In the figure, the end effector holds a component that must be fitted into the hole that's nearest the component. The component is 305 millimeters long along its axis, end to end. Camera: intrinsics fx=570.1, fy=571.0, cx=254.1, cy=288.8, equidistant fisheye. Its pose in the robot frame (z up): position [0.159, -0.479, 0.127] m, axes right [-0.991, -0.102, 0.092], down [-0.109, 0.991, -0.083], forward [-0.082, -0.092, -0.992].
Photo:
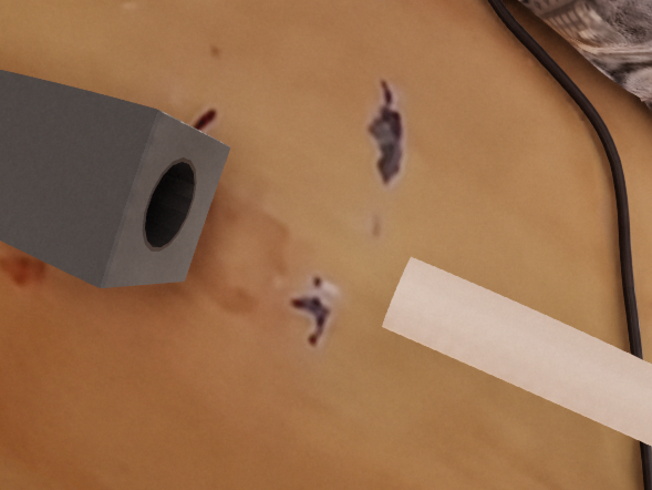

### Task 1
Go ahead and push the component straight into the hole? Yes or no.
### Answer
Yes. It's lined up and straight, so push it straight in.

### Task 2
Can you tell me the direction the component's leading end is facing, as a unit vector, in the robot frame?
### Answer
[0.90, -0.29, -0.33]
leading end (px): (396, 291)
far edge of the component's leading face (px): (397, 292)
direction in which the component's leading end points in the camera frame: [-0.89, -0.36, 0.28]
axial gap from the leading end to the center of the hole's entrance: 37.5 mm
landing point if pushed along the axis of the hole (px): (171, 205)
